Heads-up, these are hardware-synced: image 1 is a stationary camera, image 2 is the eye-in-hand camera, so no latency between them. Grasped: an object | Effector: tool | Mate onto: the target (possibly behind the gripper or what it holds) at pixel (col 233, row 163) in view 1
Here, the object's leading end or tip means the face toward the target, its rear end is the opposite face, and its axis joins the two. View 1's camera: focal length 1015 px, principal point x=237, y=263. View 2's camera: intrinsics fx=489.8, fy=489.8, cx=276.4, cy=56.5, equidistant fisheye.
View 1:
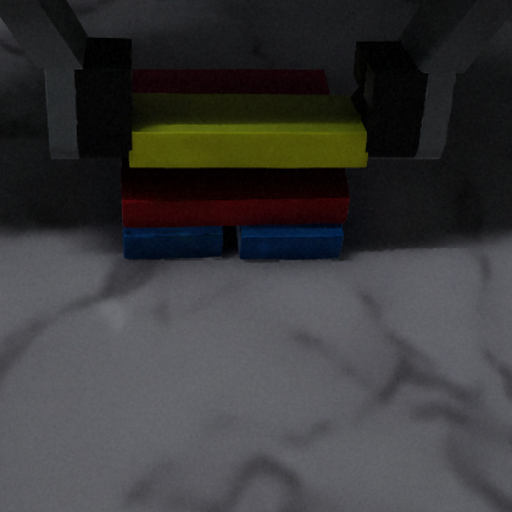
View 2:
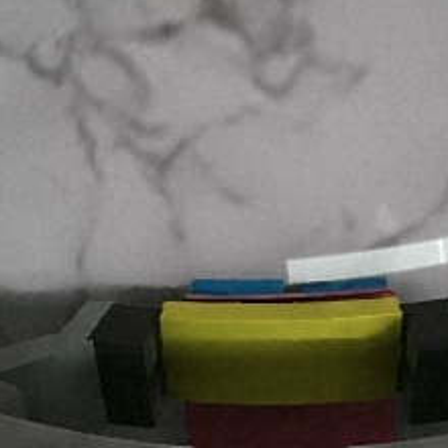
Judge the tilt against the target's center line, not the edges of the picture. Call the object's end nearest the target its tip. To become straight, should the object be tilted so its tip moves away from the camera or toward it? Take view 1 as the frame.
It should be tilted so its tip moves away from the camera.

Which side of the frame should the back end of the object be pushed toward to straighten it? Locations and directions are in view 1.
Right

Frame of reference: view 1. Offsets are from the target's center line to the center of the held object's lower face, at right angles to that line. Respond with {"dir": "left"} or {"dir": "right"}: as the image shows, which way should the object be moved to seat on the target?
{"dir": "left"}

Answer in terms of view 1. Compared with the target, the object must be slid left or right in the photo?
Left
